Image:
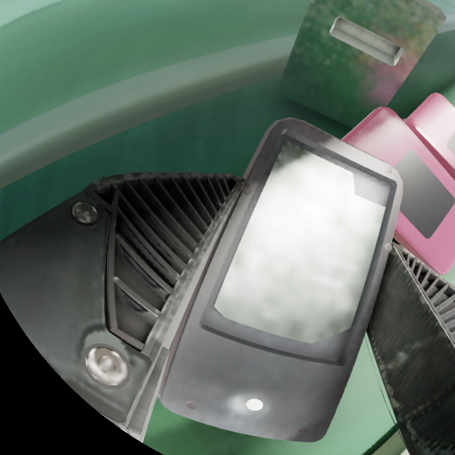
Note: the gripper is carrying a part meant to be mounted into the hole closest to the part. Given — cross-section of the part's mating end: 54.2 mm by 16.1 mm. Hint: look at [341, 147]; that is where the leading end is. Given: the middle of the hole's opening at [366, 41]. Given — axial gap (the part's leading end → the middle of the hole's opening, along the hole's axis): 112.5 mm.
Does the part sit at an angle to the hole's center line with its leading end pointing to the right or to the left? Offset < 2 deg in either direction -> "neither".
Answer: right
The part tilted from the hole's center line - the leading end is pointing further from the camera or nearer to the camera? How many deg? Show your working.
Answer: If it were straight, the part would be seen about 46° from end-on
It's seen about 62° from end-on
Its tail end leans 62 - 46 = 16° further from the camera, so its leading end points nearer to the camera
So: 16 deg nearer
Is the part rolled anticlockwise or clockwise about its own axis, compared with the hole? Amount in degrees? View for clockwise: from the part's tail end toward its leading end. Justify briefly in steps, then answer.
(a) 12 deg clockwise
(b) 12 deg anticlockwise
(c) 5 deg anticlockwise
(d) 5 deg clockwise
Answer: Across its leading end, its midline runs from [287, 120] to [390, 171]
Matched to the hole, that would run from [286, 122] to [392, 170]
So it's rolled about 5° clockwise
So: d
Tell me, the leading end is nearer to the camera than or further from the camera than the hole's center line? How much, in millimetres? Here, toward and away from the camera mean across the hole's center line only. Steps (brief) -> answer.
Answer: Leading end at [341, 147], hole at [366, 41]
Gap along the axis ≈ 112.5 mm
Pushed straight in, it lands at [371, 38]
Its miss has a component of 4.0 px nearer to the camera
Scale that way ≈ 1.26 px/mm
Offset = 4.0 / 1.26 = 3.2 mm
So: 3.2 mm nearer
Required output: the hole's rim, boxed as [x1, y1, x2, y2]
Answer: [328, 14, 405, 67]
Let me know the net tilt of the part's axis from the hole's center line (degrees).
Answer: 17
